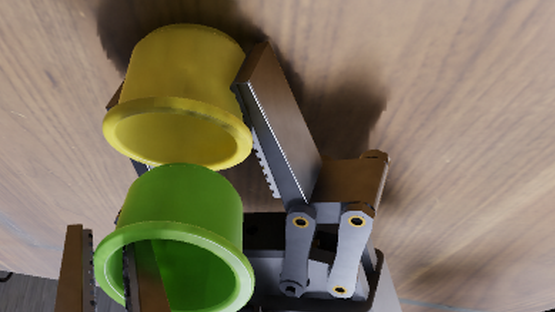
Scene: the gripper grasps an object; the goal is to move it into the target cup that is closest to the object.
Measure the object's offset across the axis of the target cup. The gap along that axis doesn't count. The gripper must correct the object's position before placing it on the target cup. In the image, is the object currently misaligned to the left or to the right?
To the right

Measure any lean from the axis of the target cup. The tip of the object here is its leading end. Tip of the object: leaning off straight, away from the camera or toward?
Away

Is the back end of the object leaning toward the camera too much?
Yes

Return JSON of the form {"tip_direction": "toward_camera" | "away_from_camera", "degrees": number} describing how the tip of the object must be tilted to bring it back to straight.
{"tip_direction": "toward_camera", "degrees": 24}

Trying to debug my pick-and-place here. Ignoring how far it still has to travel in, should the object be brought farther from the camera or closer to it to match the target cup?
Farther

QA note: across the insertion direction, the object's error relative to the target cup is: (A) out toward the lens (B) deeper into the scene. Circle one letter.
A

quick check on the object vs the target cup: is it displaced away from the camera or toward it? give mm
toward the camera, 6.9 mm
